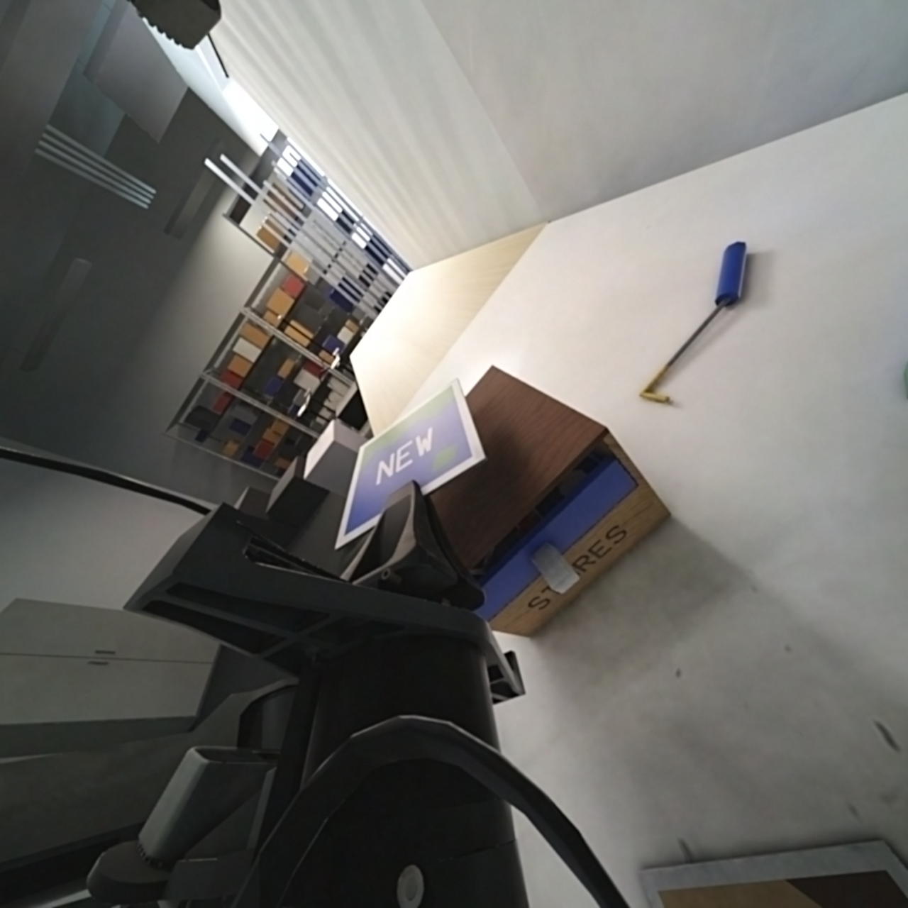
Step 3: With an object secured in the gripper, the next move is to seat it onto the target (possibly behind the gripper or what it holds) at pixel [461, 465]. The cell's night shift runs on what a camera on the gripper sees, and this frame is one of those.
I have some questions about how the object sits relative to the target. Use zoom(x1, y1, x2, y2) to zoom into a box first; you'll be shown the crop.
zoom(270, 340, 710, 780)
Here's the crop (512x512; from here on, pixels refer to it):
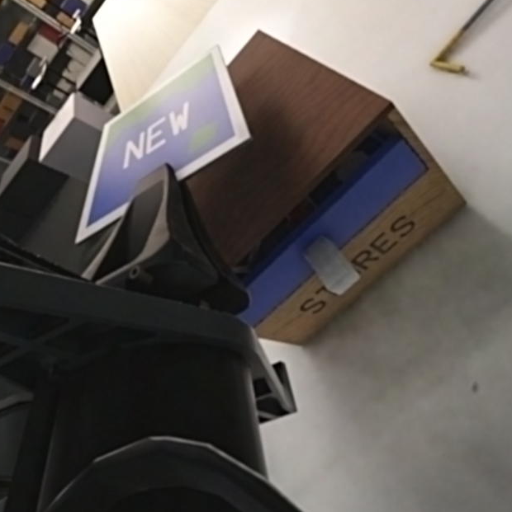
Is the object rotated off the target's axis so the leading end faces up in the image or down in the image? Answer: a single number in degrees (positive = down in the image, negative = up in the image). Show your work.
Leading end at (159, 131)
10 mm back along its center line: (149, 122)
If it were straight, that would be at (147, 124)
The difference has a component of 3.0 px up in the image
At about 1.57 px/mm, that's 3.0 / 1.57 = 1.9 mm
Its back end leans asin(1.9 / 10) = 11° that way, so its leading end points down in the image
Answer: +11
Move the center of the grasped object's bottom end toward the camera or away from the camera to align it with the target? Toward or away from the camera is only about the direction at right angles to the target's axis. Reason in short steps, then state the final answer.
Leading end at (159, 131), target at (222, 146)
Gap along the axis ≈ 44.7 mm
Pushed straight on, it lands at (207, 160)
Its miss has a component of 5.6 px away from the camera
Scale that way ≈ 0.81 px/mm
Offset = 5.6 / 0.81 = 6.9 mm
Answer: toward
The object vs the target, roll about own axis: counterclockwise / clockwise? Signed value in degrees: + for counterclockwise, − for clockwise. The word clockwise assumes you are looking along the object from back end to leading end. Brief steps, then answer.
Across its leading end, its midline runs from (96, 174) to (232, 82)
Matched to the target, that would run from (94, 185) to (227, 75)
So it's rolled about 12° clockwise
Answer: -12
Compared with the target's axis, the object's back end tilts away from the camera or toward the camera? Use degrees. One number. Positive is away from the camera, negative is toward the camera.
-1
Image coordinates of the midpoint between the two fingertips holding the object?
(158, 181)
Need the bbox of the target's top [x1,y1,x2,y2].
[137, 27, 394, 322]
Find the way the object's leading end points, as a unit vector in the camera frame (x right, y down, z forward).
[0.57, 0.62, 0.55]
